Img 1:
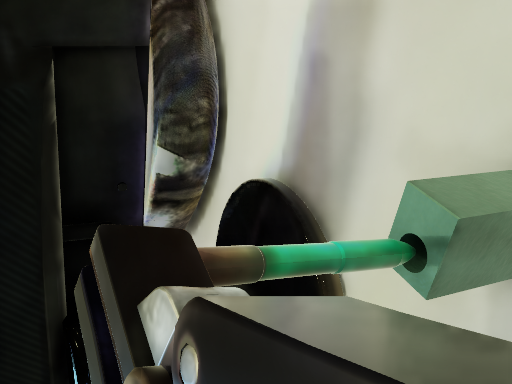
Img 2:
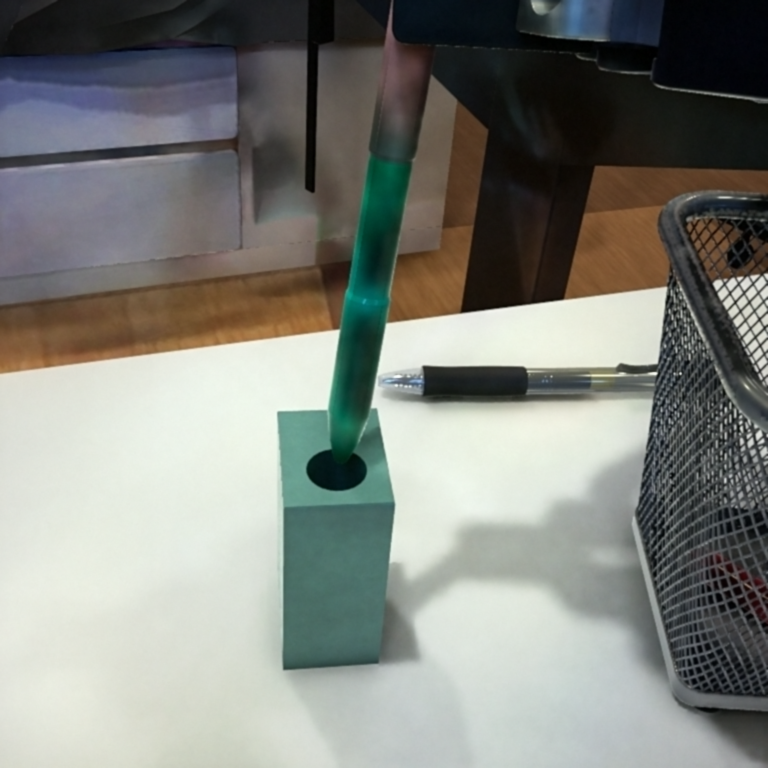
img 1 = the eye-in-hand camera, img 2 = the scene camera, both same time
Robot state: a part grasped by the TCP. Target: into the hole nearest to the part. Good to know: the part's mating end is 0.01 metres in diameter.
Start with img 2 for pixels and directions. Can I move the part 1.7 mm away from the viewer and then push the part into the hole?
No. That move goes the wrong way. Swing the part's rear end 6 degrees to the left and 13 degrees toward the viewer, pivoting on its leading end. Move the part 1.7 mm toward the viewer. Then guide it straight in.
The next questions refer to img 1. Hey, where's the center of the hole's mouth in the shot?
[412, 253]
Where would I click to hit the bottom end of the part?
[412, 251]
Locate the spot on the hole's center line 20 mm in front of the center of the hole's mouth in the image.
[368, 261]
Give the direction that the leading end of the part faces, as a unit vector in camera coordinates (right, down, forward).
[0.78, 0.03, 0.63]
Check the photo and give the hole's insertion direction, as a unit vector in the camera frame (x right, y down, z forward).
[0.89, -0.09, 0.45]
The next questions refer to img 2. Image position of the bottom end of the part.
[340, 461]
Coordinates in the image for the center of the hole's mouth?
[336, 469]
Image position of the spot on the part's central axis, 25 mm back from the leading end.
[356, 366]
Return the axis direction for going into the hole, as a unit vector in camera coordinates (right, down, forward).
[-0.07, 0.78, 0.62]
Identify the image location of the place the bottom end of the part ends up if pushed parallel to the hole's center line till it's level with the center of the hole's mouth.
[340, 464]
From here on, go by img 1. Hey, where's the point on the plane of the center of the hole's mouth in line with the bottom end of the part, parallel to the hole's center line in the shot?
[415, 251]
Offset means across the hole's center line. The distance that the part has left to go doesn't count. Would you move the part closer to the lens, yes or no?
No
